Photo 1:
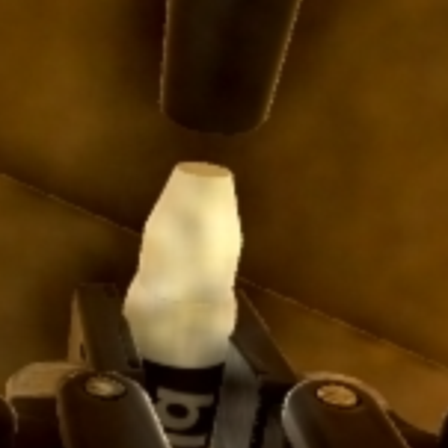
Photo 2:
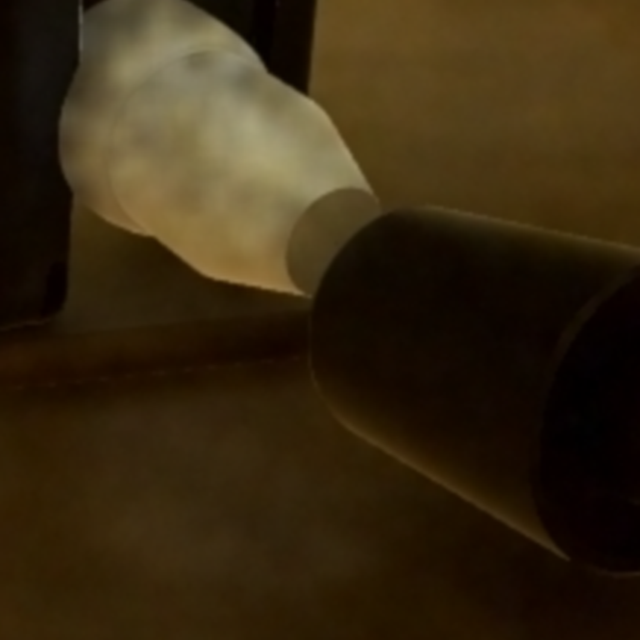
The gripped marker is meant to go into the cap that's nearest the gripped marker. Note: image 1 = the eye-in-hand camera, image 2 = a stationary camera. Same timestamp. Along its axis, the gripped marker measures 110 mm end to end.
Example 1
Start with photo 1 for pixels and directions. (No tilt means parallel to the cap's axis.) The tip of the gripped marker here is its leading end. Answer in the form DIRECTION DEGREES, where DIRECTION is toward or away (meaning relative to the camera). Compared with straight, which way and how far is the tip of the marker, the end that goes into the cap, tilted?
away 11
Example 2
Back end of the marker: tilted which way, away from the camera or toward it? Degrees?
Toward the camera, 11°
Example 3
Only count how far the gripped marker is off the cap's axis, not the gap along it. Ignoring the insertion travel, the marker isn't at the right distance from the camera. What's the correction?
Move it farther from the camera.
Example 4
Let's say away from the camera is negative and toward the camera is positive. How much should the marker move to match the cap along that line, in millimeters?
-3.4 mm
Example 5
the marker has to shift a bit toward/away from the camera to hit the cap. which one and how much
away, 3.4 mm
